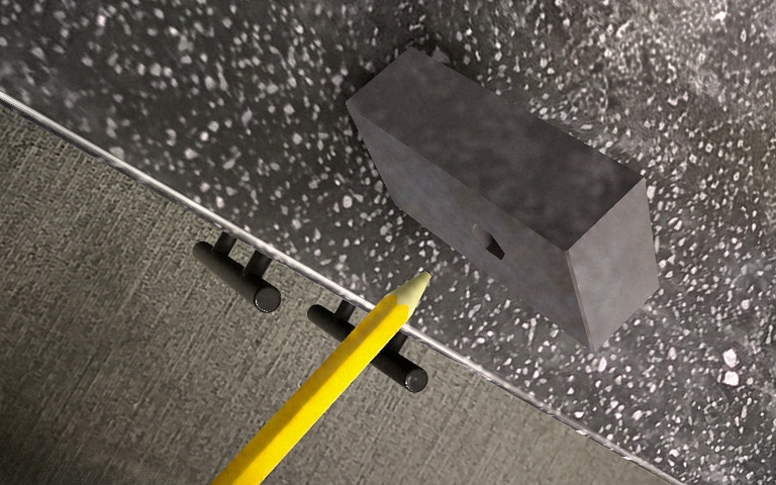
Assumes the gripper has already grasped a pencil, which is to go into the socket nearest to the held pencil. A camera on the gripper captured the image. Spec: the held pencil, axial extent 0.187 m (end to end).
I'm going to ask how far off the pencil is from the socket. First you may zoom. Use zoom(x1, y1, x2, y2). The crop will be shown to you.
zoom(260, 130, 520, 390)
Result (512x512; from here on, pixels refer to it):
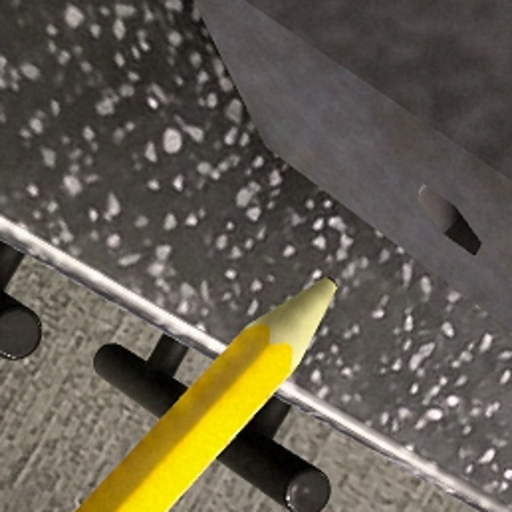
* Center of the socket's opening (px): (448, 220)
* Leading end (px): (332, 281)
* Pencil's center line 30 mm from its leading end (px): (152, 477)
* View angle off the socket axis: 73.5°
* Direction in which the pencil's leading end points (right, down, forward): [0.64, -0.67, 0.37]

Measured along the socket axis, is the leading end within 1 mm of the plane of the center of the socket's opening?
No
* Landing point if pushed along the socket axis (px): (426, 193)
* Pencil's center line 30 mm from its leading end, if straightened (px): (132, 466)

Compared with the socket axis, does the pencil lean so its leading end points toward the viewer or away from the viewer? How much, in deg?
Away, 9.6°

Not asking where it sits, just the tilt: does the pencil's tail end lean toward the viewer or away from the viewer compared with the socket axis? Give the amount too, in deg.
Toward, 9.6°

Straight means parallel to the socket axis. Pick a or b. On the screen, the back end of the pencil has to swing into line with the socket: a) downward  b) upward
b
